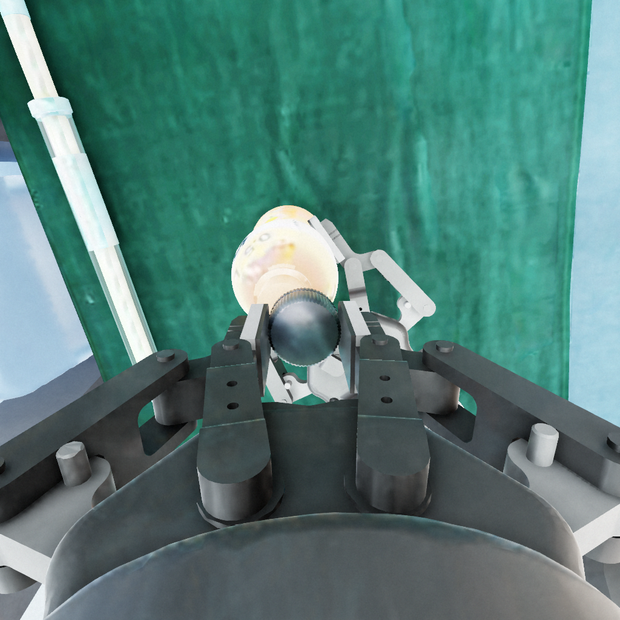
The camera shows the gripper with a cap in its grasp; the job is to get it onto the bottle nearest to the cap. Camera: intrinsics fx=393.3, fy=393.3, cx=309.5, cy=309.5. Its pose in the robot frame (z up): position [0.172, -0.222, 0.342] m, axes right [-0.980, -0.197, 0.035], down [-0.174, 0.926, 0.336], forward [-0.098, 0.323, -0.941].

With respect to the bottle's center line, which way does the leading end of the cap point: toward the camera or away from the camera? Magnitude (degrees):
away, 4°

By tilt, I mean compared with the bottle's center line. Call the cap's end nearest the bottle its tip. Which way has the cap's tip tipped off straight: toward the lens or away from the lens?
Away from the lens, by 4°.

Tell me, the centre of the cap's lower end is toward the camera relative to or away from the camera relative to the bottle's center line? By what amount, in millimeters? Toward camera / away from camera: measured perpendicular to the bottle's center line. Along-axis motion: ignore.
toward, 0.4 mm

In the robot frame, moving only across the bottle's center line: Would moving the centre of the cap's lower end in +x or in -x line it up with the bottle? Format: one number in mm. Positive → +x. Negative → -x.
9.4

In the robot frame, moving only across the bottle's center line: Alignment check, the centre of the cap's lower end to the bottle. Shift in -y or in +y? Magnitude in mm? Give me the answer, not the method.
+y, 2.0 mm

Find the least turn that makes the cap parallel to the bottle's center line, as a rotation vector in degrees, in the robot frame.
[-4, -1, 0]

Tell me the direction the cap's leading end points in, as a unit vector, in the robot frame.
[-0.01, 0.07, -1.00]
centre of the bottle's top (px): (282, 307)
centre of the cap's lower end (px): (303, 321)
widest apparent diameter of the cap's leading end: 69 px
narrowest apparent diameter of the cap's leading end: 66 px
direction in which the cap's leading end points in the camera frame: [-0.04, -0.27, 0.96]
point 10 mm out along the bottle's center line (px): (282, 315)
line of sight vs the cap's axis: 17°
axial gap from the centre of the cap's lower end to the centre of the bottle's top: 18.3 mm
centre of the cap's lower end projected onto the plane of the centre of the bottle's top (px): (302, 307)
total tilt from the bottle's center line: 4°
